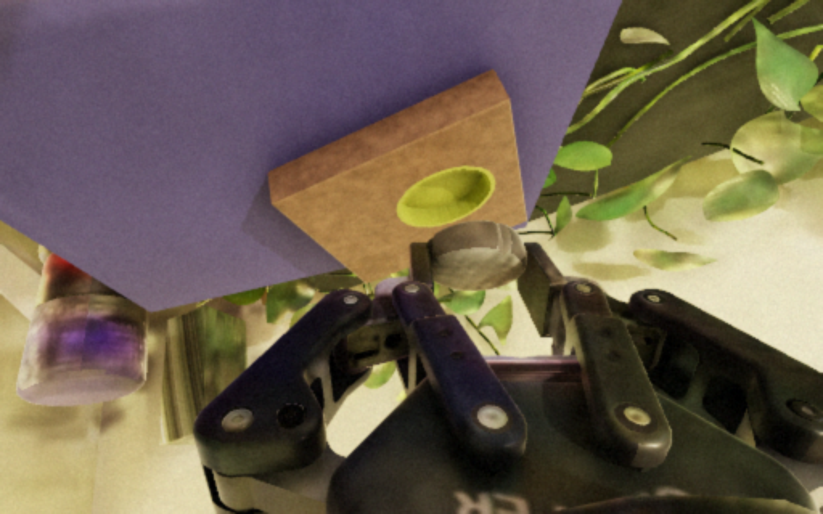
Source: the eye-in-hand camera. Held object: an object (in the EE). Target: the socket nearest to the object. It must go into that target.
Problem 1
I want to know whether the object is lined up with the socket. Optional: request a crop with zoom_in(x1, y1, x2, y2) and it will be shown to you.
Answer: zoom_in(370, 90, 550, 270)
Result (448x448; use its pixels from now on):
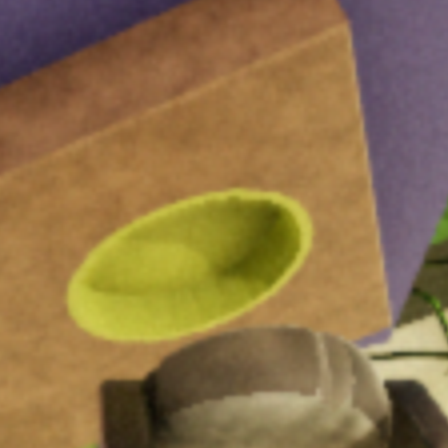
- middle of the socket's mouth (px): [190, 272]
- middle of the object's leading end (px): [254, 378]
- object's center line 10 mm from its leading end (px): [259, 429]
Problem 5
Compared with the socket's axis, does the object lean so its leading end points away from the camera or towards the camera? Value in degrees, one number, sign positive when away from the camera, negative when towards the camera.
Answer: 8
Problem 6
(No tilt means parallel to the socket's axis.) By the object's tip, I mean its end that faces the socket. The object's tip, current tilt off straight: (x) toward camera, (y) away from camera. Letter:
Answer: y
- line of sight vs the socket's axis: 56 degrees
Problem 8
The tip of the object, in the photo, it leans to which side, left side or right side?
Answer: right
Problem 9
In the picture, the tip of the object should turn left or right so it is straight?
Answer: left
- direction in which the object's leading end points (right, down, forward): [-0.01, -0.84, 0.54]
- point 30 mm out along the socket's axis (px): [242, 411]
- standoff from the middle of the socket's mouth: 26.6 mm
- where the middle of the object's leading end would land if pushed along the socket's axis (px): [206, 255]
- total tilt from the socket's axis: 14 degrees
